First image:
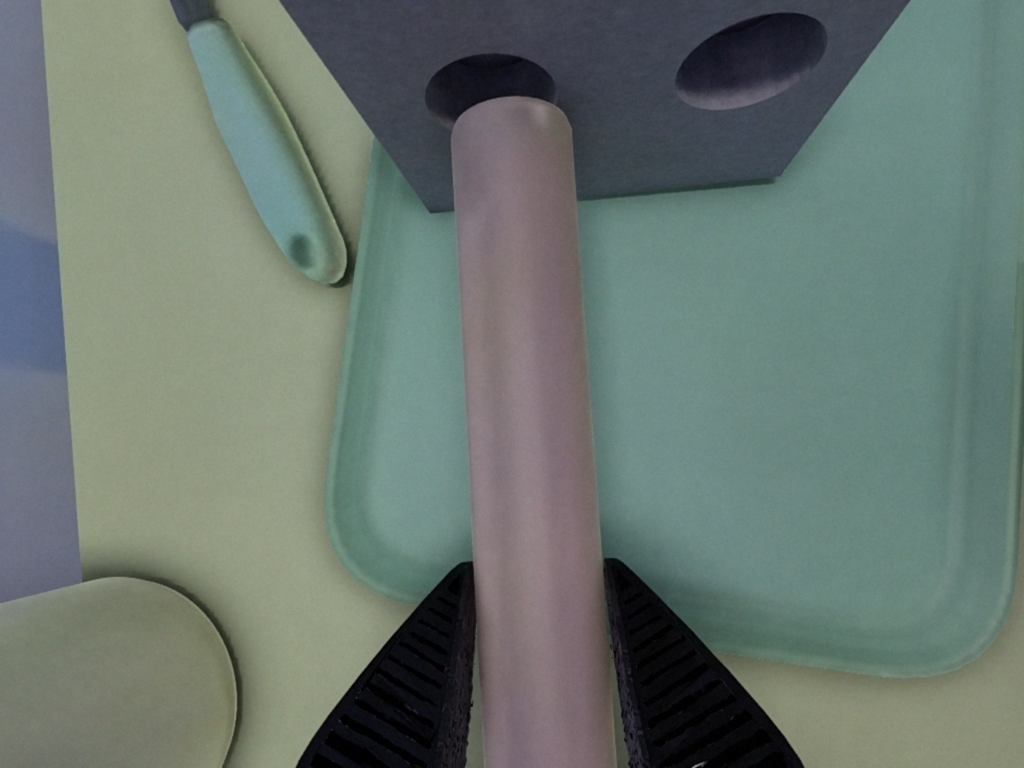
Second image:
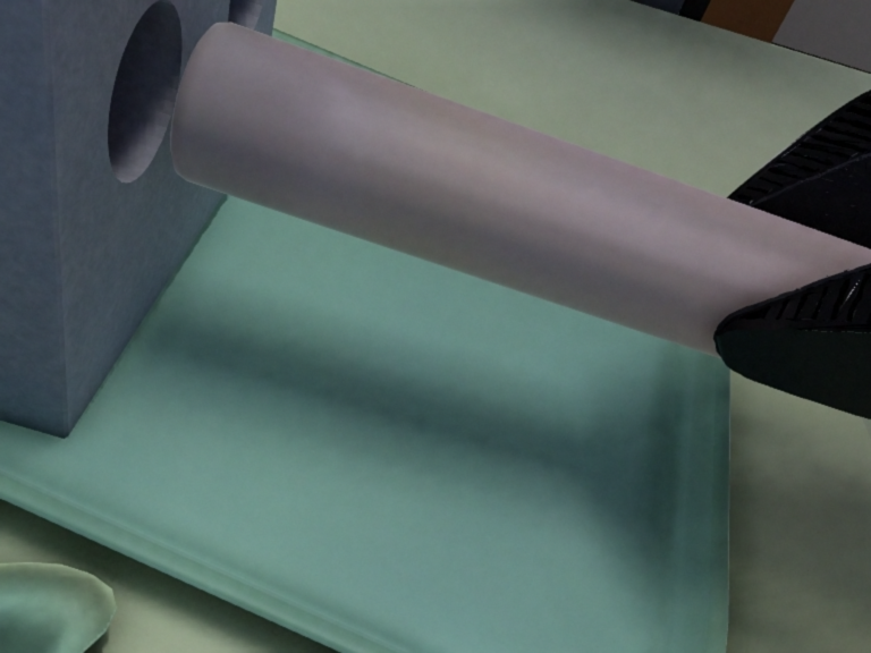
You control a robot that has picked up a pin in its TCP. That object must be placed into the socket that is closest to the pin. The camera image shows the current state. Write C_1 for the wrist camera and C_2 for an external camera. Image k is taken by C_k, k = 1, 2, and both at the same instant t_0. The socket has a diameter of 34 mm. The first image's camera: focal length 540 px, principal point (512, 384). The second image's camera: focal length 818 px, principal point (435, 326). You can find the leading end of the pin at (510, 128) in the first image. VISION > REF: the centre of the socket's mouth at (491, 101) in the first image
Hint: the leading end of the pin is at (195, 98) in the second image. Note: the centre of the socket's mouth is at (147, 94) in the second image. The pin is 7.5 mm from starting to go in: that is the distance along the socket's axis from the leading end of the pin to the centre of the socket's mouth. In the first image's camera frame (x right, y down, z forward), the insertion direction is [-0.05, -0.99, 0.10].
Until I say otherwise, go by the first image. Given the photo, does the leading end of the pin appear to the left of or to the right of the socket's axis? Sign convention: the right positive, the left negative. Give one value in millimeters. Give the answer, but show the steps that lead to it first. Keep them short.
Leading end at (510, 128), socket at (491, 101)
Gap along the axis ≈ 7.5 mm
Pushed straight in, it lands at (509, 100)
Its miss has a component of 17.8 px to the right
Scale that way ≈ 3.96 px/mm
Offset = 17.8 / 3.96 = 4.5 mm
Answer: +4.5
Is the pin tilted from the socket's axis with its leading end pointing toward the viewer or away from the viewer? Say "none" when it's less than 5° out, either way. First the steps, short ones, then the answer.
Leading end at (510, 128)
50 mm back along its center line: (523, 324)
If it were straight, that would be at (520, 324)
The difference has a component of 1.1 px away from the viewer
At about 0.88 px/mm, that's 1.1 / 0.88 = 1.2 mm
Its tail end leans asin(1.2 / 50) = 1° that way, so its leading end points toward the viewer
Answer: none
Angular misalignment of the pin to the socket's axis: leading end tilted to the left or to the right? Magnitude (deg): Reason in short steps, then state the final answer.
Leading end at (510, 128)
50 mm back along its center line: (523, 324)
If it were straight, that would be at (520, 324)
The difference has a component of 2.2 px to the right
At about 4.12 px/mm, that's 2.2 / 4.12 = 0.5 mm
Its tail end leans asin(0.5 / 50) = 1° that way, so its leading end points to the left
Answer: 1° left
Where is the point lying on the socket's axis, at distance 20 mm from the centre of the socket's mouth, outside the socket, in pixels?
(495, 177)
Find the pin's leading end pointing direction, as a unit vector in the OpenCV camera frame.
[-0.06, -1.00, 0.08]
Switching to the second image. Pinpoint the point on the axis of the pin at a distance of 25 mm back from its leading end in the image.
(322, 142)
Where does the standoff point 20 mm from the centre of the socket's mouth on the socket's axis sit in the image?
(252, 128)
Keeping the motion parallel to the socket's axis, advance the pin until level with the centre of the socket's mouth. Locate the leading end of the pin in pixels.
(157, 86)
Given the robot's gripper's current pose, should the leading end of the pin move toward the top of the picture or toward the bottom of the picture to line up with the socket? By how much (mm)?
1.9 mm down
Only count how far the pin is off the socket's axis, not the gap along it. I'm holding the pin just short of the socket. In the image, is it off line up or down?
up
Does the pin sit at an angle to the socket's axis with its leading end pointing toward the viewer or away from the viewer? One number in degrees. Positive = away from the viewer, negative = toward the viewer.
-1
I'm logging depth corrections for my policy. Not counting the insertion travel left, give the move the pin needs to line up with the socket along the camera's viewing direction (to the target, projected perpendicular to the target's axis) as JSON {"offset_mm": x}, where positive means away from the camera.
{"offset_mm": -4.1}
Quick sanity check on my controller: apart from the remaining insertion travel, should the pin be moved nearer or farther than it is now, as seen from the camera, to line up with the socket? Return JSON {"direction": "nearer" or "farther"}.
{"direction": "nearer"}
